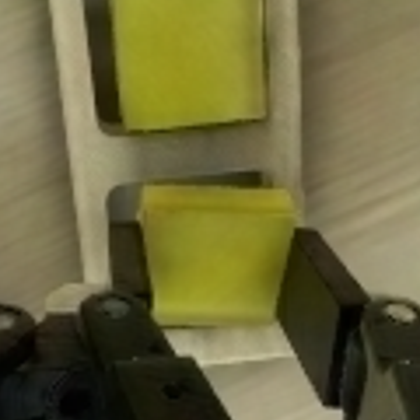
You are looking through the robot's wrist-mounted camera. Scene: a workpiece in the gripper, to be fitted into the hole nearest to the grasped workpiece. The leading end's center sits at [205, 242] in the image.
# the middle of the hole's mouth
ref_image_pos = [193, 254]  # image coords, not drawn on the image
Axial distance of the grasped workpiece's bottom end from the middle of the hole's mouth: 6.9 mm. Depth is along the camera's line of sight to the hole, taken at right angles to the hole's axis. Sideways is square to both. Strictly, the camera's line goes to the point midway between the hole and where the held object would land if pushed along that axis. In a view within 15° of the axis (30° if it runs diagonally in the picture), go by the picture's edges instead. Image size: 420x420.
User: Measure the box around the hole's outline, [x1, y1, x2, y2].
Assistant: [103, 168, 277, 335]
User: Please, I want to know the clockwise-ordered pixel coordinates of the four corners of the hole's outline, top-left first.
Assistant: [103, 186], [272, 168], [277, 318], [119, 335]
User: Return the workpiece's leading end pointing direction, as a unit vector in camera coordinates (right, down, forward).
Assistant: [-0.02, -0.53, 0.85]
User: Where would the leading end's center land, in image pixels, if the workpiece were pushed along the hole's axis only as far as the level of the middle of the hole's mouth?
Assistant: [200, 231]
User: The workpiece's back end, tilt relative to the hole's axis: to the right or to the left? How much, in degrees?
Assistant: left, 6°
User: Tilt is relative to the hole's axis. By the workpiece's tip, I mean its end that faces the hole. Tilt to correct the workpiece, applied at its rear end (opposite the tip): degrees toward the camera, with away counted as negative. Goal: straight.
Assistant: 13°
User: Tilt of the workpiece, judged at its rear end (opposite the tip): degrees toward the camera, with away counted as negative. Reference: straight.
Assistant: -13°
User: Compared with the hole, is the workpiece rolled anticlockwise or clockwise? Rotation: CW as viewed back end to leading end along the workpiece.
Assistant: clockwise
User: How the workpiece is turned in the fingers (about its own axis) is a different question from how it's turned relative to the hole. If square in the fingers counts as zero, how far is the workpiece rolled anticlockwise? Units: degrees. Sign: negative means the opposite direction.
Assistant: 0
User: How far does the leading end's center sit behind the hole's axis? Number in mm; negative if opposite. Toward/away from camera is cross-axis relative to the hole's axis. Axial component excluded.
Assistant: -5
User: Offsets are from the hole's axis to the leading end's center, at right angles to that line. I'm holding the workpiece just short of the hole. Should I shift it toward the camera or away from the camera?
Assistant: I should shift it away from the camera.
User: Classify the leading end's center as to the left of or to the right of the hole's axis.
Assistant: right
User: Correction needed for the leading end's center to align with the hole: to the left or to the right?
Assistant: left
